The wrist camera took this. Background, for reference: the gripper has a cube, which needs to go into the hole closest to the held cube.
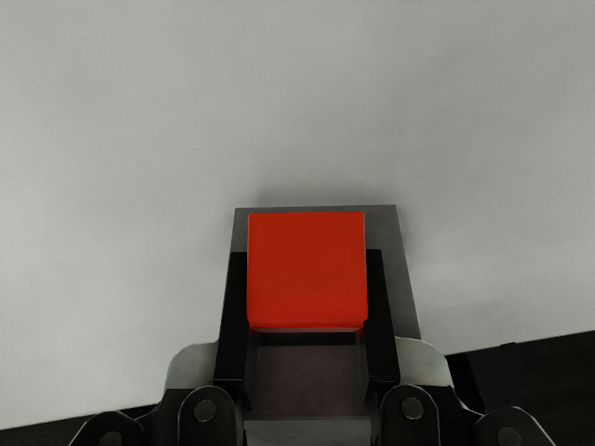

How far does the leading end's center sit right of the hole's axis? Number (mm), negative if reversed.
0.3

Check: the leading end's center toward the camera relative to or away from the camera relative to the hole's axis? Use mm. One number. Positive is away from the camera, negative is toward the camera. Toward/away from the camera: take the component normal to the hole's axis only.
-0.6

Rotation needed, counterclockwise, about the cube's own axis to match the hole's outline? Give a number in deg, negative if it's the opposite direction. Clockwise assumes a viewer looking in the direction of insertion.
0.3

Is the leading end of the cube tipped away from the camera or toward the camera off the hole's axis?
Away

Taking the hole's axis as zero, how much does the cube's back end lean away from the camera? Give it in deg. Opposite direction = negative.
-25.0

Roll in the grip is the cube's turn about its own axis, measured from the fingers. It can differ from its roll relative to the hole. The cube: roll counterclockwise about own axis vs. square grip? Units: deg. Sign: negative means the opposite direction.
-0.2
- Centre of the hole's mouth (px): (306, 294)
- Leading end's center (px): (307, 284)
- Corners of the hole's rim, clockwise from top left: (254, 252), (357, 250), (367, 344), (246, 346)
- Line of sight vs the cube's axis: 8.1°
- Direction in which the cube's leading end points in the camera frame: [0.02, 0.27, 0.96]
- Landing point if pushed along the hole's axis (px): (307, 296)
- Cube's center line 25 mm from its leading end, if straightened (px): (305, 233)
